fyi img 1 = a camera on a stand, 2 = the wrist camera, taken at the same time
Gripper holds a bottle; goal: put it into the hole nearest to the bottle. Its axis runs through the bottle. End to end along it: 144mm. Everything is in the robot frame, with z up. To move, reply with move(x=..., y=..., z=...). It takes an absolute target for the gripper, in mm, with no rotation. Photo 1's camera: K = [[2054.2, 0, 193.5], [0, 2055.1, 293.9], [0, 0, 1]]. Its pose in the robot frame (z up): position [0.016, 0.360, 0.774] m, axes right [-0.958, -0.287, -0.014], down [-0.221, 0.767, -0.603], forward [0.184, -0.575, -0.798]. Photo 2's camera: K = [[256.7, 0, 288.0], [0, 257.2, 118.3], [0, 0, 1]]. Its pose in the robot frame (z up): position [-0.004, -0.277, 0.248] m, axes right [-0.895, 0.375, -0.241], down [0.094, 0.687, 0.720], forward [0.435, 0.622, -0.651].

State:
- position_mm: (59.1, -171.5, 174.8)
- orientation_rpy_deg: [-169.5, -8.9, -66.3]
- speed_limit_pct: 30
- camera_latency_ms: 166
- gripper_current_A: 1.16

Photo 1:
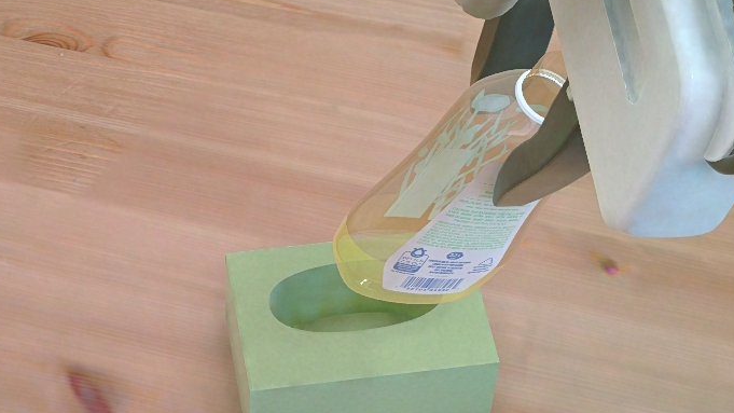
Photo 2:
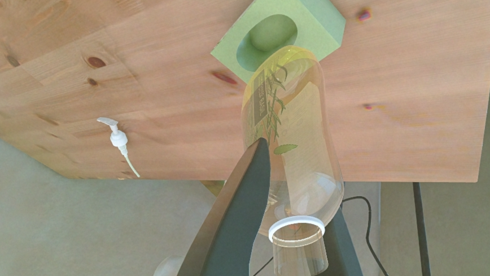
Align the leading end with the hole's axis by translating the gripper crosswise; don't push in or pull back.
move(x=80.1, y=-182.0, z=174.8)
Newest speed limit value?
30%
